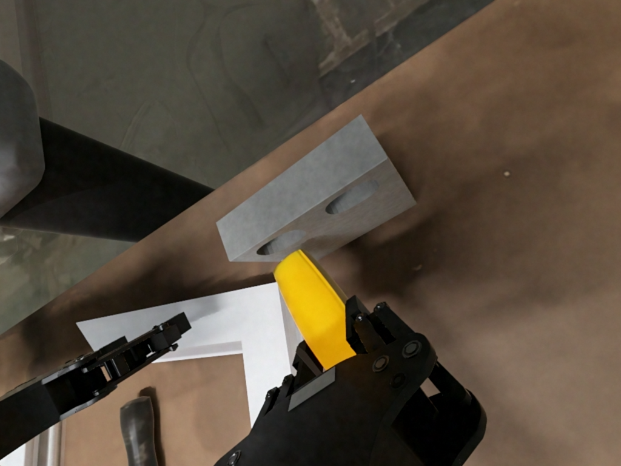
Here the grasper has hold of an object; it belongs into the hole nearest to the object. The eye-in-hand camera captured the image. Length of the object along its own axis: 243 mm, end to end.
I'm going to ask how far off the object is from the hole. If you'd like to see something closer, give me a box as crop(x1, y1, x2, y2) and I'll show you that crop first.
crop(170, 200, 390, 420)
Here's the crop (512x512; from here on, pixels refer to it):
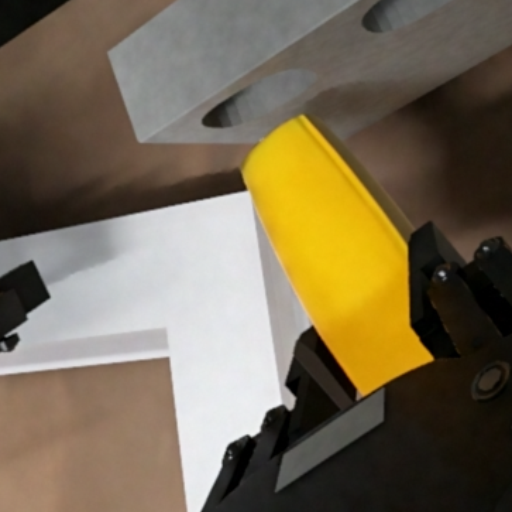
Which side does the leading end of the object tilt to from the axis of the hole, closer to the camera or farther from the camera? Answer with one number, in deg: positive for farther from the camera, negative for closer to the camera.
+9
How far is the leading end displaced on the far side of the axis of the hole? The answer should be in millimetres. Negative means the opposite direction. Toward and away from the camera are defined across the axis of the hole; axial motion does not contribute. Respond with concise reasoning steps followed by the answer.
Leading end at (275, 136), hole at (259, 99)
Gap along the axis ≈ 9.4 mm
Pushed straight in, it lands at (262, 105)
Its miss has a component of 6.1 px farther from the camera
Scale that way ≈ 1.13 px/mm
Offset = 6.1 / 1.13 = 5.4 mm
=> +5.4
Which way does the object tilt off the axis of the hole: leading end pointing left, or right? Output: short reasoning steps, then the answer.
Leading end at (275, 136)
50 mm back along its center line: (380, 299)
If it were straight, that would be at (351, 318)
The difference has a component of 33.6 px right
At about 4.16 px/mm, that's 33.6 / 4.16 = 8.1 mm
Its back end leans asin(8.1 / 50) = 9° that way, so its leading end points left
=> left
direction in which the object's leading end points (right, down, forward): [-0.53, -0.74, 0.41]
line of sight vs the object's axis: 67°
